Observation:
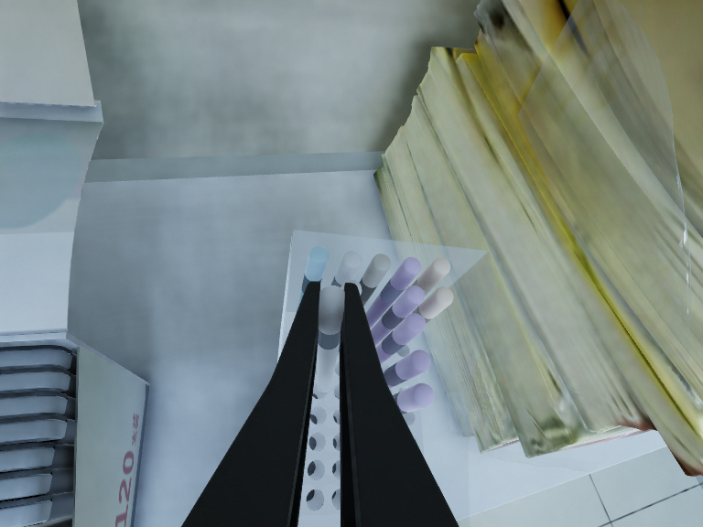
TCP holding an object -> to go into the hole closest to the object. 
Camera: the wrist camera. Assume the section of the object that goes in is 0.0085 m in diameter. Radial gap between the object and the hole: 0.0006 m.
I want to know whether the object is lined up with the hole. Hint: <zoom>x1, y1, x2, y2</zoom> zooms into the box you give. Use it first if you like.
<zoom>270, 340, 370, 440</zoom>
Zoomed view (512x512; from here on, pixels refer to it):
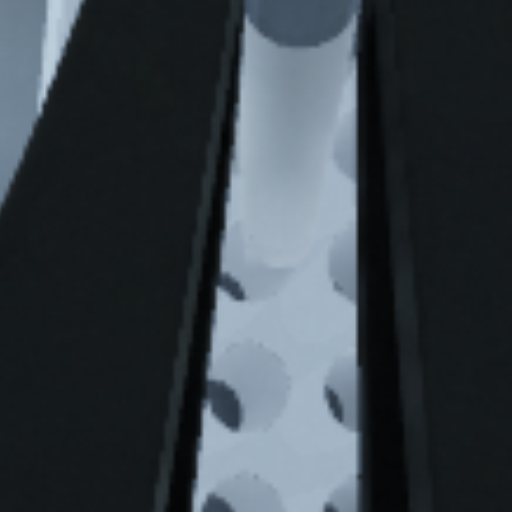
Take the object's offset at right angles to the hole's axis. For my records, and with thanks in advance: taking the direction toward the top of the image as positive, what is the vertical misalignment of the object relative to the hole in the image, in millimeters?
+3 mm
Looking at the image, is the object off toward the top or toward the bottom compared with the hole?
It's off toward the top of the image.
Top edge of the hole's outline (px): [254, 216]
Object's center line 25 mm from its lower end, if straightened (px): [312, 192]
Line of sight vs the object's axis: 10°
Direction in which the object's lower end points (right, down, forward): [-0.08, 0.47, 0.88]
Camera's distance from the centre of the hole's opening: 23.2 cm
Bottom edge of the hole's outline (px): [251, 303]
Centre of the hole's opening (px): [252, 259]
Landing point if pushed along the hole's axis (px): [276, 234]
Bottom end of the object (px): [278, 231]
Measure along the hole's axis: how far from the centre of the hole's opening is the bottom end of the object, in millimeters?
Unclear from nearly end-on: about 0 to 10 mm. A look from the side would help.
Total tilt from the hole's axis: 7°
